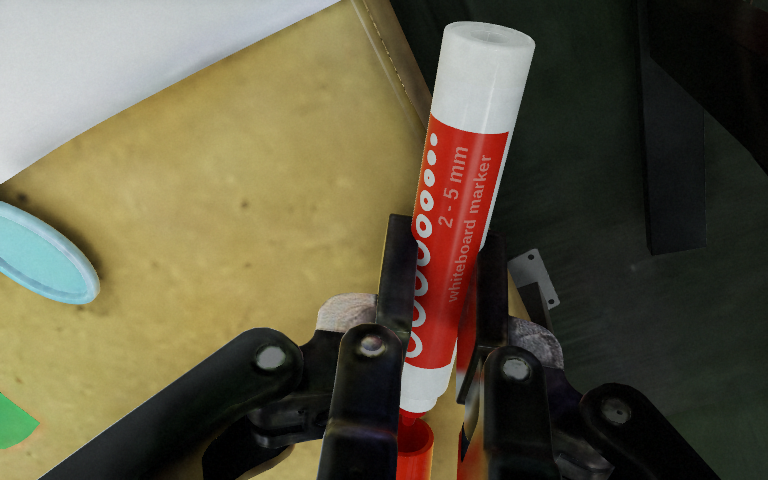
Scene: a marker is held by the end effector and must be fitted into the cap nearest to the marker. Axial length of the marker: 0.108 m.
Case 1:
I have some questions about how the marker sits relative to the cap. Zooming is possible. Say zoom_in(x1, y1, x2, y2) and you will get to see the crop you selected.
zoom_in(330, 280, 530, 480)
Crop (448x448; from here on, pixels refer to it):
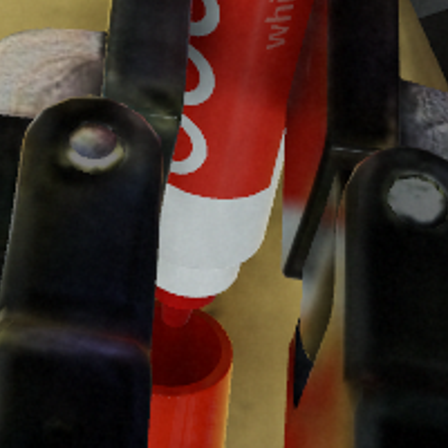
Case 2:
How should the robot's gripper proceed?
Tilt the marker's rear end 4 degrees to the left, pivoting on its leading end. Shift the marker 2.2 mm nearer to the camera. Then push it straight in.
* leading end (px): (174, 317)
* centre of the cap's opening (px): (167, 345)
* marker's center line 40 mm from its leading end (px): (229, 60)
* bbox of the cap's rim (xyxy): [112, 306, 221, 386]
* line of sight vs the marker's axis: 45 degrees
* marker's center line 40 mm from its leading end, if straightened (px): (207, 50)
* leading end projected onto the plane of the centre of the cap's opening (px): (172, 333)
